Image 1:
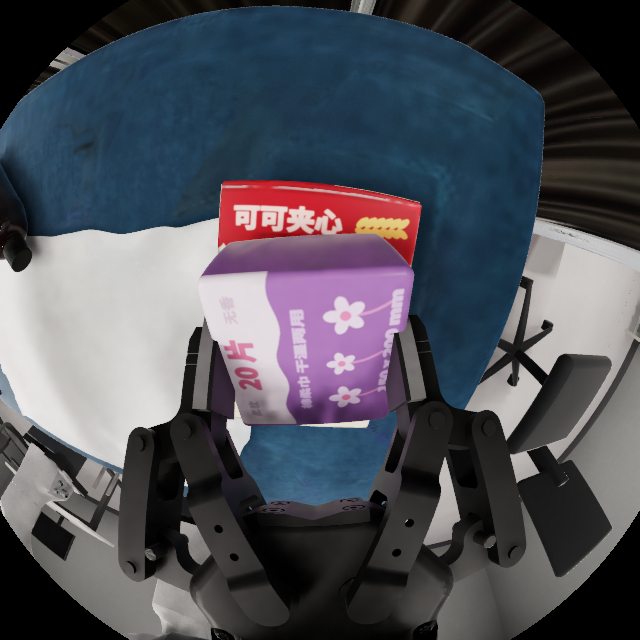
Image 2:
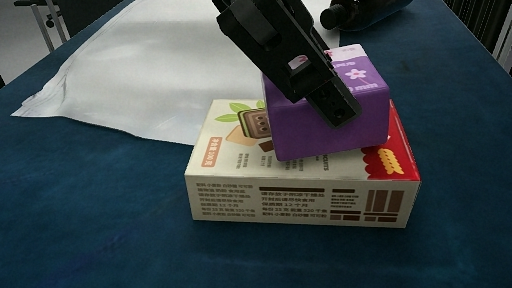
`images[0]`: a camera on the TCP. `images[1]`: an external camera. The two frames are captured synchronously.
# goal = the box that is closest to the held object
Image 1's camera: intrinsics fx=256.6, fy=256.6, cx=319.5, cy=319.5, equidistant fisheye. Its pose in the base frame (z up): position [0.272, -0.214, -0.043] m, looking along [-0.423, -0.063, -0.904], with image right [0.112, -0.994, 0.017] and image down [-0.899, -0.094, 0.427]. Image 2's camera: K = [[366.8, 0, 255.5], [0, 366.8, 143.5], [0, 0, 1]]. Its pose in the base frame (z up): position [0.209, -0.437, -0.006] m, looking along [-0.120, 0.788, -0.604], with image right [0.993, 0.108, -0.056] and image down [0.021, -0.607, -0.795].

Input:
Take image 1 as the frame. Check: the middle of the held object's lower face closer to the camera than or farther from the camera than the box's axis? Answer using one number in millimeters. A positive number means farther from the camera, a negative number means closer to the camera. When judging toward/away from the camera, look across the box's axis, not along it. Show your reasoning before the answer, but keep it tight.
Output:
Image 1: leading end at [306, 310], box at [307, 332]
Image 2: leading end at [320, 124], box at [298, 132]
Let g be the gap along the axis, d the offset away from image 1's camera, and s the offset to the right in image 1
s ≈ -1.6 mm
In image 1 it looks -10.8 mm out along the axis: 0.47 g + 0.88 d + 0.01 s = -10.8
In image 2 it looks 6.1 mm out along the axis: 0.81 g - 0.01 d - 0.58 s = 6.1
Solving: g = 6.2 mm, d = -15.6 mm
=> -15.6
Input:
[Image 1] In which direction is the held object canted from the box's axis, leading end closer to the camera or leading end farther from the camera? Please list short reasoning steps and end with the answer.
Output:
Leading end at [306, 310]
30 mm back along its center line: [305, 349]
If it were straight, that would be at [303, 341]
The difference has a component of 8.5 px farther from the camera
At about 2.2 px/mm, that's 8.5 / 2.2 = 3.9 mm
Its tail end leans asin(3.9 / 30) = 7° that way, so its leading end points closer to the camera
=> closer
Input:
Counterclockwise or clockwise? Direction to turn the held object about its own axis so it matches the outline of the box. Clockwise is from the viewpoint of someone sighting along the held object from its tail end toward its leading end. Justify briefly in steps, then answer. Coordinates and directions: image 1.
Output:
Across its leading end, its midline runs from [238, 314] to [375, 306]
Matched to the box, that would run from [237, 304] to [374, 316]
So it's rolled about 9° counterclockwise
=> clockwise
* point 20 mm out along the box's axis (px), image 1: [306, 352]
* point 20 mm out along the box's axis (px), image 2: [299, 109]
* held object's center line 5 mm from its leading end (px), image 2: [319, 119]
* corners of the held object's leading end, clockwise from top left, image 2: [266, 108], [359, 91], [388, 144], [273, 164]
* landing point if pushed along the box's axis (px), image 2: [320, 131]
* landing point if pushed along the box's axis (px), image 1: [306, 305]
